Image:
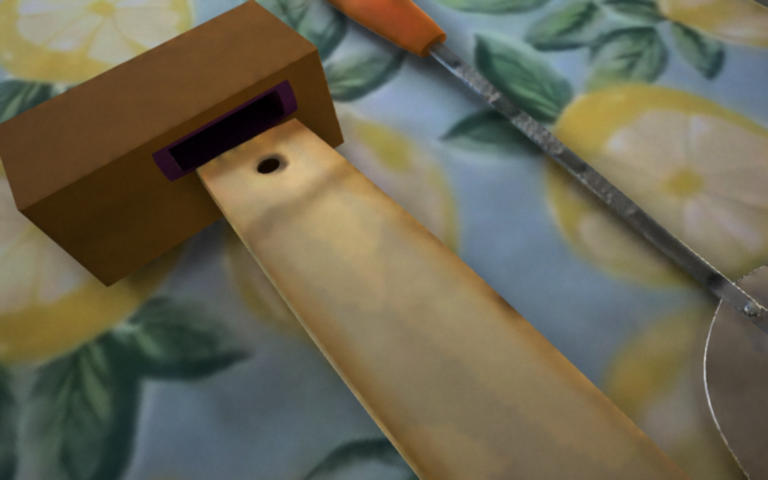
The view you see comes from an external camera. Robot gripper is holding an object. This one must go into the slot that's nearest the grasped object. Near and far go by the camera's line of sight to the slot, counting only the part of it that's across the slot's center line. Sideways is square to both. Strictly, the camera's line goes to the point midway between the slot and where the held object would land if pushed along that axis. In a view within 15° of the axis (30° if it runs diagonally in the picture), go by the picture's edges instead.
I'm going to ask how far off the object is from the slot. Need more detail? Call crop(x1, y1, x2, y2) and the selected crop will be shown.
crop(100, 10, 510, 420)
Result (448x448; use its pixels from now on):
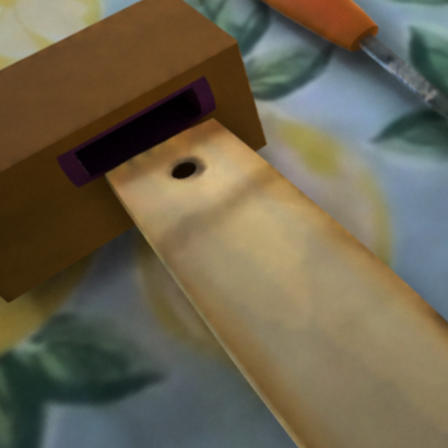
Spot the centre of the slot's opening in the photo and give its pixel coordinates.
(142, 132)
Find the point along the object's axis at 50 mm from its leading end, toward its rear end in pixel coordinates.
(289, 290)
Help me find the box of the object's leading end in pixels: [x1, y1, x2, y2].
[105, 120, 211, 188]
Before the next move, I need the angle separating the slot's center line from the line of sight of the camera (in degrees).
36 degrees
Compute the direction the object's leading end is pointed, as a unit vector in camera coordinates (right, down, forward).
[-0.58, -0.54, 0.61]
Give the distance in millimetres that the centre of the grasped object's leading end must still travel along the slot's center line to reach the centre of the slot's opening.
1 mm
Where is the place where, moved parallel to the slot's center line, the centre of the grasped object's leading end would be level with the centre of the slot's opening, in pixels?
(157, 151)
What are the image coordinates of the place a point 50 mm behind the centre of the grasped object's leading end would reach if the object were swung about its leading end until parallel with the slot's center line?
(292, 304)
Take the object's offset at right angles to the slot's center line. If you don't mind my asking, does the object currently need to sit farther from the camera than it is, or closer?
closer
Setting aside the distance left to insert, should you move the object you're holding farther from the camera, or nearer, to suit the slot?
Nearer
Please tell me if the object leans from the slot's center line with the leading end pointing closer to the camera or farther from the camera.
farther
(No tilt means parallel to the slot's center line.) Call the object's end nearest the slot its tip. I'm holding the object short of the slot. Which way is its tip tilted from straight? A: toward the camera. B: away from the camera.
B
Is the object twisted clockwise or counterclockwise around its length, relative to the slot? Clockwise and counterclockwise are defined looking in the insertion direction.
clockwise
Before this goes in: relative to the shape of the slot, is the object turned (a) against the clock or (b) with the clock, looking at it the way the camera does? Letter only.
b
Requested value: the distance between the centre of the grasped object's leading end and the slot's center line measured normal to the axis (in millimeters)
6 mm
